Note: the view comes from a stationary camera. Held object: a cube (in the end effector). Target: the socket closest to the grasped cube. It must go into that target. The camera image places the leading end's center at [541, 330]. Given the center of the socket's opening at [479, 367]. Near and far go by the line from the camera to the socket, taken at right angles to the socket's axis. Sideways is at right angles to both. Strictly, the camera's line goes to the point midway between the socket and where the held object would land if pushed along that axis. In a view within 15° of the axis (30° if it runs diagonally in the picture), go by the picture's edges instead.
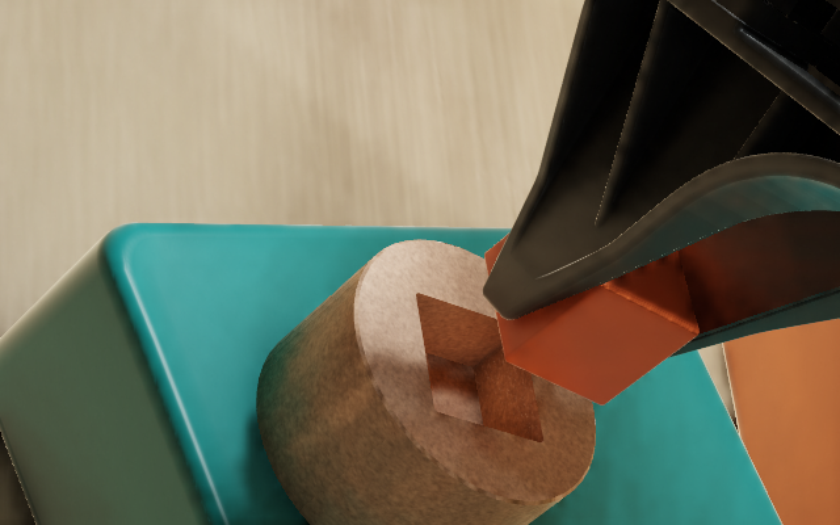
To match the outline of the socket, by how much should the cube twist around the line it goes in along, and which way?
Anticlockwise, 3°.

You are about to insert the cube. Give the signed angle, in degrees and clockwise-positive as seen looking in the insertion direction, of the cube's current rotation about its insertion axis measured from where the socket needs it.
+3°

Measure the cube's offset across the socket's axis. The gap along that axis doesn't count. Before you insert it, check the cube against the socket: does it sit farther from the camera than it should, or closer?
Farther

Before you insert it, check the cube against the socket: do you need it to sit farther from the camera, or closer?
Closer

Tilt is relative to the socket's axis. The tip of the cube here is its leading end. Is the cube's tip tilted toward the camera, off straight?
Yes.

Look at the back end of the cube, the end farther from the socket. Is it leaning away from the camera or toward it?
Away
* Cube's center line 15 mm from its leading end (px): [591, 292]
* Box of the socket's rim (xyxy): [415, 291, 544, 443]
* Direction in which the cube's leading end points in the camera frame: [-0.66, 0.55, 0.51]

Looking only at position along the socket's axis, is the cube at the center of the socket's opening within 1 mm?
No
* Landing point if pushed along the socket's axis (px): [496, 367]
